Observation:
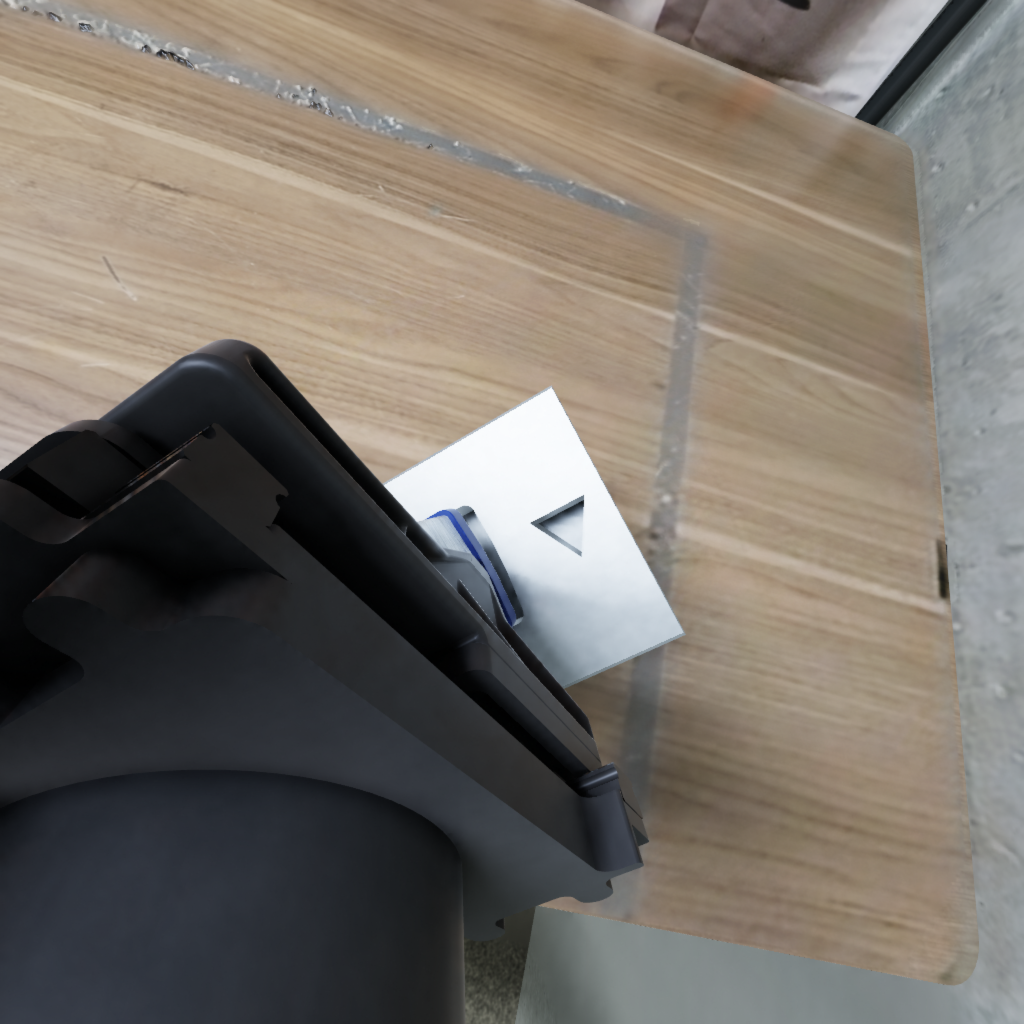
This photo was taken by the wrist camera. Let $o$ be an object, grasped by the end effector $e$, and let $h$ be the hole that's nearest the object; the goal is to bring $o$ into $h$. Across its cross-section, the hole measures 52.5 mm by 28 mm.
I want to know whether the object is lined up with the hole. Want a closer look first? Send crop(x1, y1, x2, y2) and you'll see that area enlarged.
crop(350, 430, 590, 670)
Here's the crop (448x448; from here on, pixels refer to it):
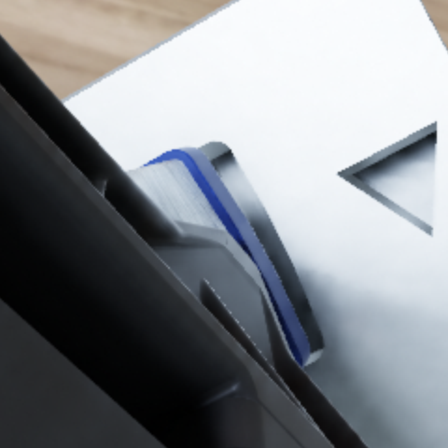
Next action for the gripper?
Swing the object's rear end 6.6° up in the image, pivoting on its leading end. Shift the object 1.7 mm toward the camera. Then push it straight in.
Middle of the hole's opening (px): [225, 267]
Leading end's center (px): [209, 273]
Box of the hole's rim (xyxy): [121, 131, 336, 405]
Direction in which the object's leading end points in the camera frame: [0.17, -0.07, 0.98]
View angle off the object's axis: 20.1°
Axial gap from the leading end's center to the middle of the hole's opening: 5.9 mm
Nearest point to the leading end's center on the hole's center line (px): [216, 270]
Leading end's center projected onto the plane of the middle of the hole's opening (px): [218, 270]
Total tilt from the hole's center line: 6.6°
